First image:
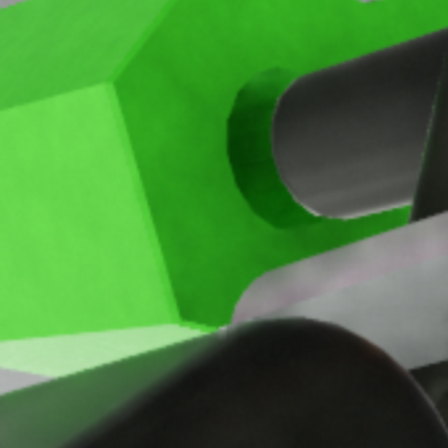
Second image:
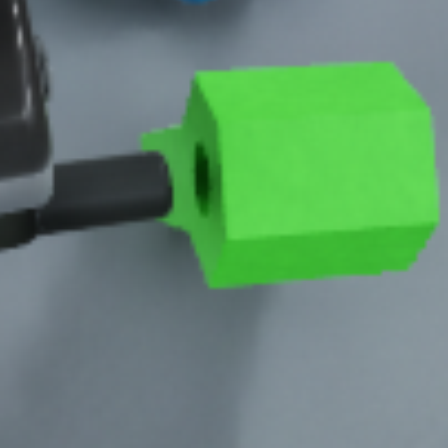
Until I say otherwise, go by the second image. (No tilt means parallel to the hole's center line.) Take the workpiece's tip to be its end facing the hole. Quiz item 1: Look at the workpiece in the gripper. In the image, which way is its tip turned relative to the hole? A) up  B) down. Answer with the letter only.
A

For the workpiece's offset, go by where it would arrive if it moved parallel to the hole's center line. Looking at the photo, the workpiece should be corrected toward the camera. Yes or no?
No

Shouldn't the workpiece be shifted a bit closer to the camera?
No

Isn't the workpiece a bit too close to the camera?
Yes
